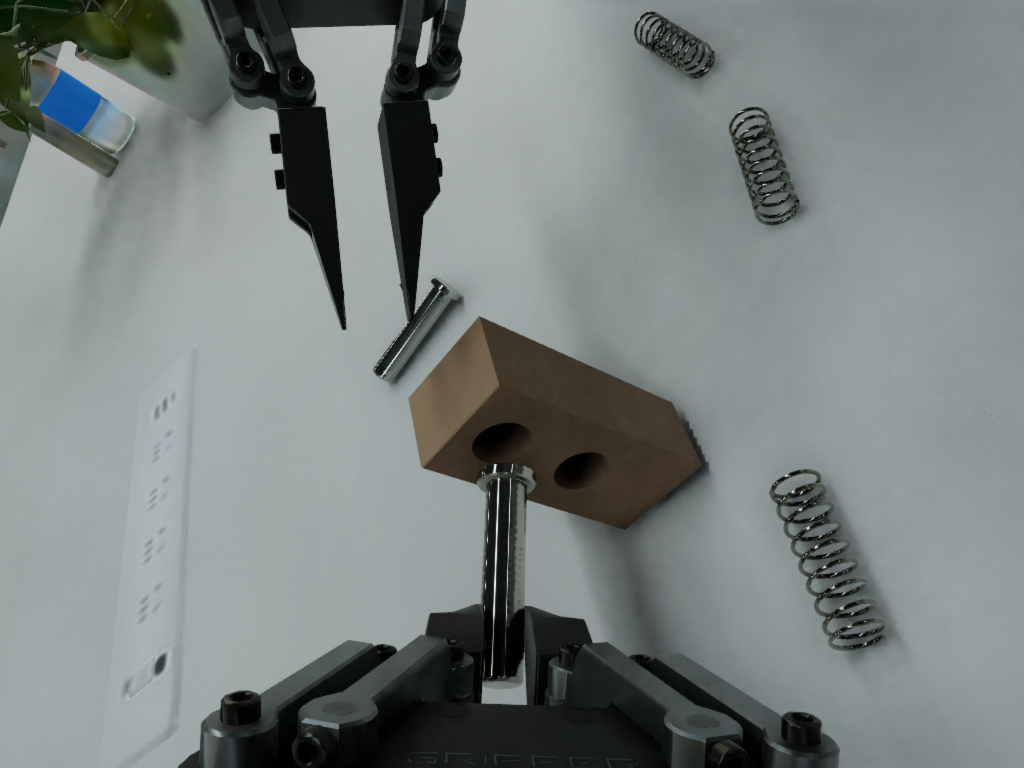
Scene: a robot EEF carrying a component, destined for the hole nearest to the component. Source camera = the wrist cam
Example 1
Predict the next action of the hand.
Swing the component's rear end 16 degrees right and 11 degrees closer to the camera, pivoting on its leading end. Move the component 1.1 mm right and 1.8 mm closer to the camera. Then push it straight in.
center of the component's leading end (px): [506, 474]
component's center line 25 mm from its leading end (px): [504, 558]
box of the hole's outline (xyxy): [472, 422, 531, 463]
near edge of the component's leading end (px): [501, 461]
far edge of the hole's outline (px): [507, 461]
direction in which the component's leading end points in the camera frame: [0.03, -0.86, 0.51]
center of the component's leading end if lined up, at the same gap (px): [509, 470]
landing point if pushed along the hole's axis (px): [499, 448]
